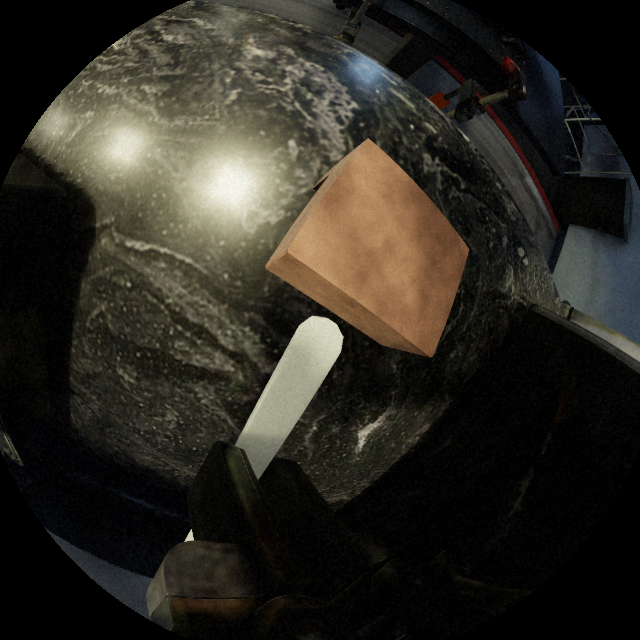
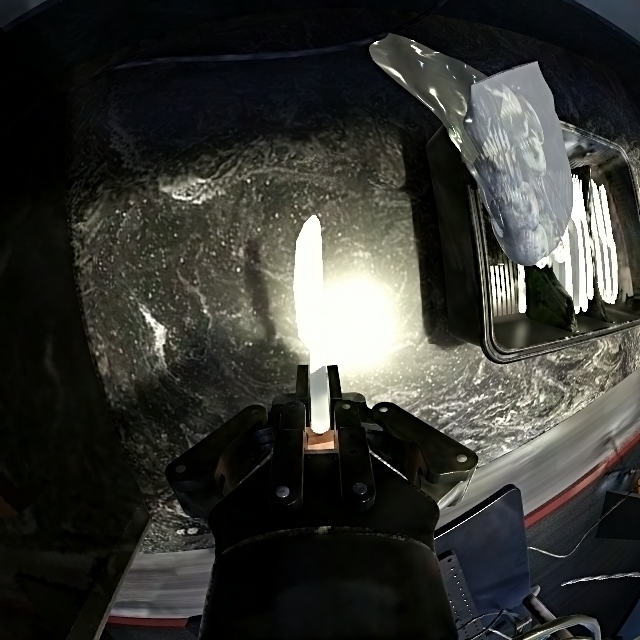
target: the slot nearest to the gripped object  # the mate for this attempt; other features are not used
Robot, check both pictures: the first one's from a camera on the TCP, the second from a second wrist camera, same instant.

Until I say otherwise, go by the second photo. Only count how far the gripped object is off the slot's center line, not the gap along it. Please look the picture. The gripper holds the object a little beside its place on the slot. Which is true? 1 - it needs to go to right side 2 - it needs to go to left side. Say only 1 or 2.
2

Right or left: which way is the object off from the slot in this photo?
It's off to the right.

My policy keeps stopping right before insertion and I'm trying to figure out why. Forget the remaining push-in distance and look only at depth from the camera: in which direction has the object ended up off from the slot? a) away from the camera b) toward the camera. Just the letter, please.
b

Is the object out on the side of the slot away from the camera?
No

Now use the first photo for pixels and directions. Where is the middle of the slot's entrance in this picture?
[350, 308]

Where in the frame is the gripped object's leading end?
[330, 320]

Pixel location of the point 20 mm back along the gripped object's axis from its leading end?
[290, 393]

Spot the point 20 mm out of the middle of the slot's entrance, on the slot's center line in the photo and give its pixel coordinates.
[315, 374]

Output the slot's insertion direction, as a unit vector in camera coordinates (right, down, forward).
[0.48, -0.87, 0.14]

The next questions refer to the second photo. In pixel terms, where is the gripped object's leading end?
[321, 432]

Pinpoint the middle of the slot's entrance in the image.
[313, 436]

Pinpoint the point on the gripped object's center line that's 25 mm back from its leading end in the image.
[319, 405]

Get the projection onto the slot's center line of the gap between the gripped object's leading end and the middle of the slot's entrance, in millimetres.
6.4

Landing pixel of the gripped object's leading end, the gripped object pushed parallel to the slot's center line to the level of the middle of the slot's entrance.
[322, 438]

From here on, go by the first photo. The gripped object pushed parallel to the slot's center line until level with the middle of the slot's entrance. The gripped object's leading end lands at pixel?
[342, 298]
